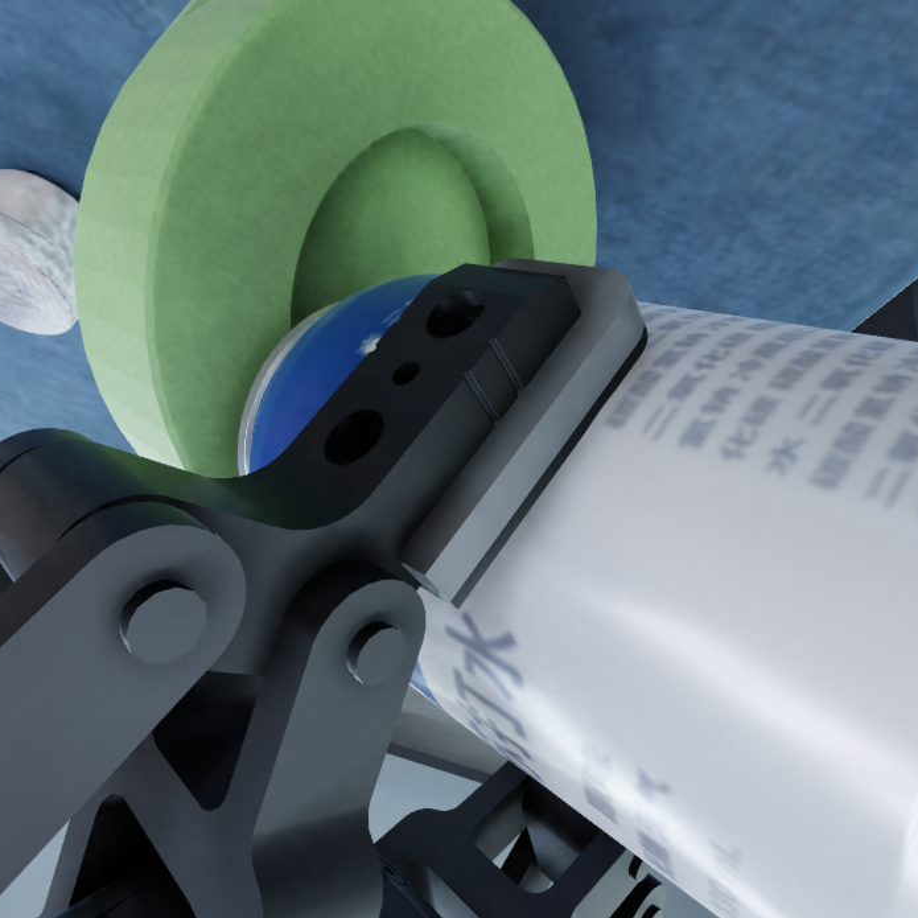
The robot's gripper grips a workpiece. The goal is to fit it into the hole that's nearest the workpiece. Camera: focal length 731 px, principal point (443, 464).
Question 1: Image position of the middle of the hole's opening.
(430, 305)
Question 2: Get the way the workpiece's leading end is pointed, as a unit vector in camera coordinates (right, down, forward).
[-0.67, -0.28, 0.68]
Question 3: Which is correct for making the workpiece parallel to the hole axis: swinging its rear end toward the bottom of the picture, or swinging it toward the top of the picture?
Down
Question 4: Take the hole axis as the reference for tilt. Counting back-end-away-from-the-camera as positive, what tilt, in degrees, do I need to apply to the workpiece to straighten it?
4 degrees
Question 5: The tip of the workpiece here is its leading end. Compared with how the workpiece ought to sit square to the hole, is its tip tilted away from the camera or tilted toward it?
Away from the camera
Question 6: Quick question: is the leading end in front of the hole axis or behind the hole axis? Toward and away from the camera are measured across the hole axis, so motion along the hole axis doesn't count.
In front
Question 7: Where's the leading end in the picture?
(361, 434)
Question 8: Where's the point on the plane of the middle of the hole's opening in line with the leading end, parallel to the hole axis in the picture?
(346, 427)
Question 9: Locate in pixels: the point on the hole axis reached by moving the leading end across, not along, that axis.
(446, 309)
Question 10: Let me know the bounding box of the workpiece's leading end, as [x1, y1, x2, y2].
[236, 296, 459, 561]
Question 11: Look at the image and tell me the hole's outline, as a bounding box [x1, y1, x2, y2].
[290, 123, 533, 462]
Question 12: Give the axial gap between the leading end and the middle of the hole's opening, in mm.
4.9 mm
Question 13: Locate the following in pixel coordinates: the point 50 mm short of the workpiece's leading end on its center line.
(562, 517)
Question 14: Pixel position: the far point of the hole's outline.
(520, 347)
